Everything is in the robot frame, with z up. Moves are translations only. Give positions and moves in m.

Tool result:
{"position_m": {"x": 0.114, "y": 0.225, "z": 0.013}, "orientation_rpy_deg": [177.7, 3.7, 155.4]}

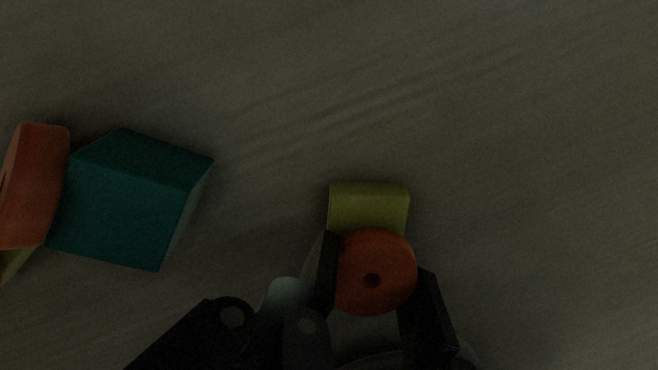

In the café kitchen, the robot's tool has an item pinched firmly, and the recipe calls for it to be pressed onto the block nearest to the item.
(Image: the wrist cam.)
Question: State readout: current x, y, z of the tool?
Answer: {"x": 0.114, "y": 0.225, "z": 0.013}
